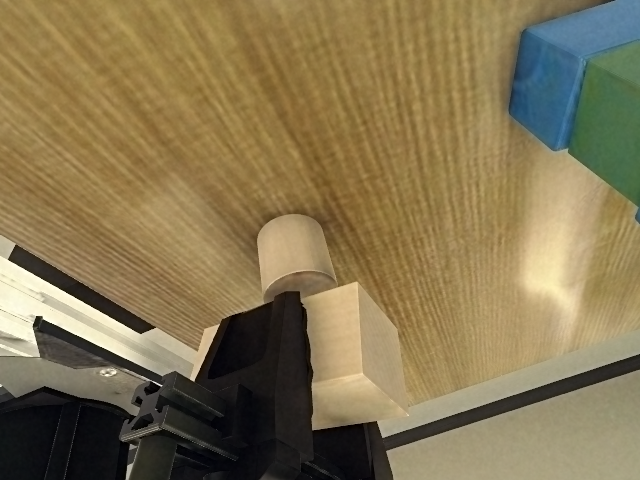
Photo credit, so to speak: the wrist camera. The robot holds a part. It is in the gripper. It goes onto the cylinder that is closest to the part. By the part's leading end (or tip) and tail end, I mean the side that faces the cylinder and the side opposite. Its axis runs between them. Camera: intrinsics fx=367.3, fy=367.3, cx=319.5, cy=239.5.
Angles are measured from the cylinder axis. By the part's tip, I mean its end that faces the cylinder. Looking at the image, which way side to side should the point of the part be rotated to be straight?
Left
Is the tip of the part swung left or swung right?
It's swung right.
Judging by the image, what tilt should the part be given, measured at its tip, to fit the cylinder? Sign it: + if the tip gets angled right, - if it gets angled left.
-14°
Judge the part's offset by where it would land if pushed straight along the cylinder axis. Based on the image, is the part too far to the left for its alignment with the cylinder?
Yes
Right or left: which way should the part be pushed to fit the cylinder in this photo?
It should be pushed to the right.
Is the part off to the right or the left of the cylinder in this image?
The left
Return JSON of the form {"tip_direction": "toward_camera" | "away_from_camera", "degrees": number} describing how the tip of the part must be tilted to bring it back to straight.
{"tip_direction": "toward_camera", "degrees": 2}
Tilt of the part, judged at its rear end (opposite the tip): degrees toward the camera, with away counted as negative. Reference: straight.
2°
